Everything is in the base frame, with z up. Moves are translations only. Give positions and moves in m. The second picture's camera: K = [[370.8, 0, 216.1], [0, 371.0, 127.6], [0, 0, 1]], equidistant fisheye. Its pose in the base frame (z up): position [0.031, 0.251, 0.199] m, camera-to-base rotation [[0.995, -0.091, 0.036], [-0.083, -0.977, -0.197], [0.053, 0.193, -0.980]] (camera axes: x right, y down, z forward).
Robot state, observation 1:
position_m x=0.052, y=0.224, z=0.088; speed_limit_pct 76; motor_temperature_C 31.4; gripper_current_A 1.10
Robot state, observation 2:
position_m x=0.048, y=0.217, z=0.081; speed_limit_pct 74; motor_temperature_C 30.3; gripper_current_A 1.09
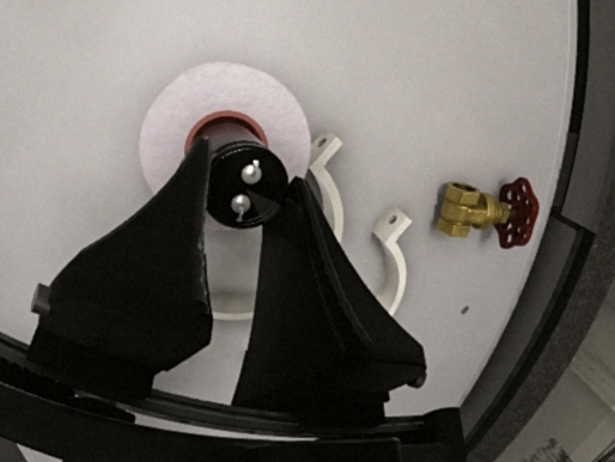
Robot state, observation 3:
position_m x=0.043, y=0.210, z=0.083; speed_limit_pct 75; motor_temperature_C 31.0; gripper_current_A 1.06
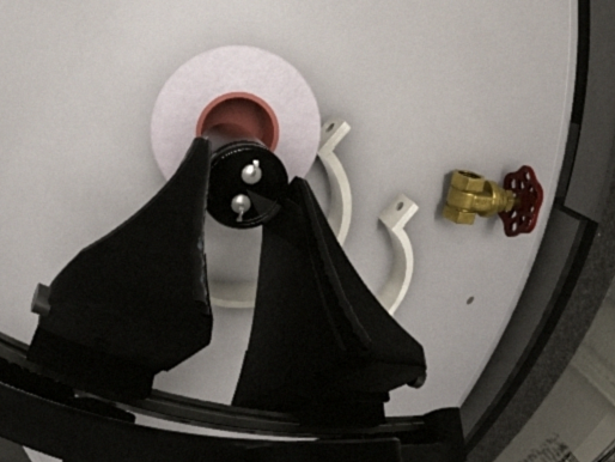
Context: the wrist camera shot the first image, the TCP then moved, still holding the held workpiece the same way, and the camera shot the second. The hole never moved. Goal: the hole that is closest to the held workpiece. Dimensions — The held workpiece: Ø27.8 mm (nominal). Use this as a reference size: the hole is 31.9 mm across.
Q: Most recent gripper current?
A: 1.06 A
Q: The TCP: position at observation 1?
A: x=0.052, y=0.224, z=0.088
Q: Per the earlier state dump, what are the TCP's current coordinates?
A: x=0.043, y=0.210, z=0.083
